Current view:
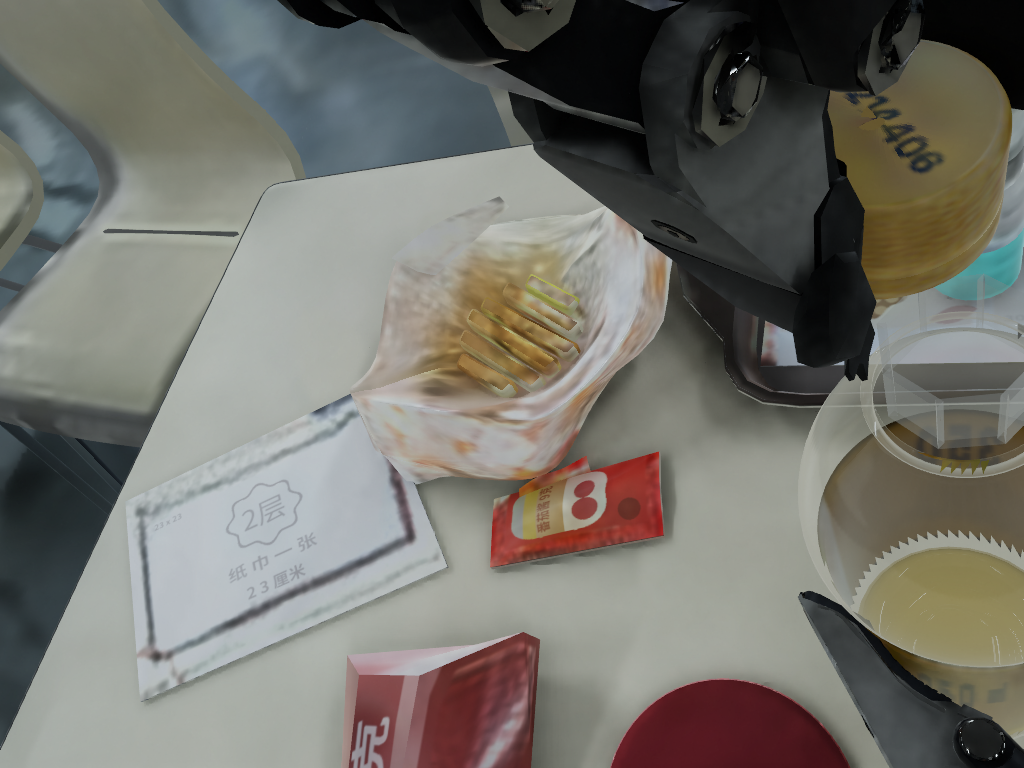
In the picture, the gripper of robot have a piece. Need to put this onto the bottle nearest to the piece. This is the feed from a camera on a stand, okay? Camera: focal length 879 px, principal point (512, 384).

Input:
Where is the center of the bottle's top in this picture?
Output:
(961, 338)

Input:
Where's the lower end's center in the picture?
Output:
(877, 211)

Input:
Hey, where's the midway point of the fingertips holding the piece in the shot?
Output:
(874, 213)

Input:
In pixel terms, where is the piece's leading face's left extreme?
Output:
(764, 219)

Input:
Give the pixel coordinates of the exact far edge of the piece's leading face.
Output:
(876, 129)

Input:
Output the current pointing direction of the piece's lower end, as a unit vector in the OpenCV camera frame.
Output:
[0.34, 0.48, 0.81]

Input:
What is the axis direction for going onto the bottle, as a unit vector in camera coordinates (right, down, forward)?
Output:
[0.38, 0.50, 0.78]

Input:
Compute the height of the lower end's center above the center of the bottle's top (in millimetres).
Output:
24

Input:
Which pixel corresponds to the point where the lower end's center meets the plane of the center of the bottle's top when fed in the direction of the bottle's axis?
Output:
(886, 311)

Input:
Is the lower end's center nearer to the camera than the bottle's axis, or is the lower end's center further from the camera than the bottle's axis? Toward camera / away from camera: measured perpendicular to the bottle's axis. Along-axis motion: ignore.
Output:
further

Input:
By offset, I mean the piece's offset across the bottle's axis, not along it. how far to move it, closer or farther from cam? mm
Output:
closer, 6 mm

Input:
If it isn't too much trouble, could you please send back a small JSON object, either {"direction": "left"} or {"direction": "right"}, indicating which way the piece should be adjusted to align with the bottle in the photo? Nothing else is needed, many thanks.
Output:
{"direction": "right"}

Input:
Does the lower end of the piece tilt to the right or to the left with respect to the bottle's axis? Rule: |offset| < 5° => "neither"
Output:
neither

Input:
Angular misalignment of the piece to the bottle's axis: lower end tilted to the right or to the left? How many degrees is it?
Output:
3° left

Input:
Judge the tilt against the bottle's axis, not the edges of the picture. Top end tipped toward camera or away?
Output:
toward

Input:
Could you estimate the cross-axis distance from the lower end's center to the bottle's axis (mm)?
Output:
12
